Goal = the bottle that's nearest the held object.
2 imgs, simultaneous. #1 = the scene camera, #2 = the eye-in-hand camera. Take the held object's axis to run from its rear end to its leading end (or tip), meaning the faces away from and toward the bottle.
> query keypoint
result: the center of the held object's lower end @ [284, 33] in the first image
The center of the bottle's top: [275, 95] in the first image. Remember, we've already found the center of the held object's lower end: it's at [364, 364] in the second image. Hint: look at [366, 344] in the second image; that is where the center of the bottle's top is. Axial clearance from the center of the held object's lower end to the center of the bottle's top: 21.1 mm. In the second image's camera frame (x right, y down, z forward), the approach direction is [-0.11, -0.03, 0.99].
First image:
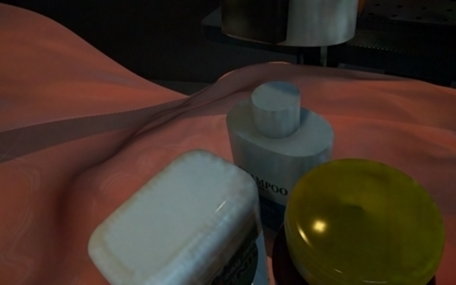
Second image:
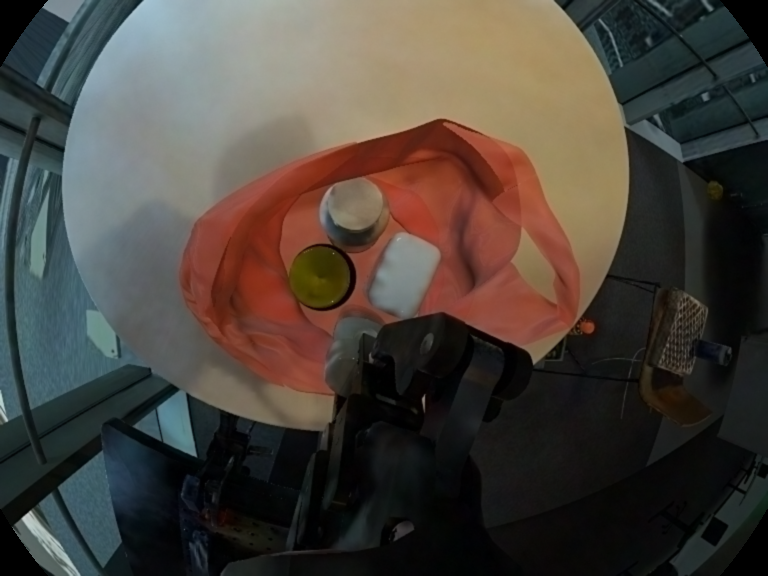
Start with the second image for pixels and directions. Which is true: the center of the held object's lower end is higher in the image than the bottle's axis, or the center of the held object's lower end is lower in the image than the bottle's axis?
lower

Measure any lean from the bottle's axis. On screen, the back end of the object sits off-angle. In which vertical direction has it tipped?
Down

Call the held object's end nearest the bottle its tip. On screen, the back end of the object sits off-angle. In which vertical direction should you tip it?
Up
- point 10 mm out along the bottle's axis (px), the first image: [274, 72]
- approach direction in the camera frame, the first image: [0.14, 0.70, 0.70]
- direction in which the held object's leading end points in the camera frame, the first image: [0.07, 0.86, 0.50]
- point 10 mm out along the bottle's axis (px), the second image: [367, 348]
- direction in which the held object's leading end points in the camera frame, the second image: [-0.12, -0.29, 0.95]
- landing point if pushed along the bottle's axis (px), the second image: [362, 355]
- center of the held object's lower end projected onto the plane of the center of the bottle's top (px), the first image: [286, 84]
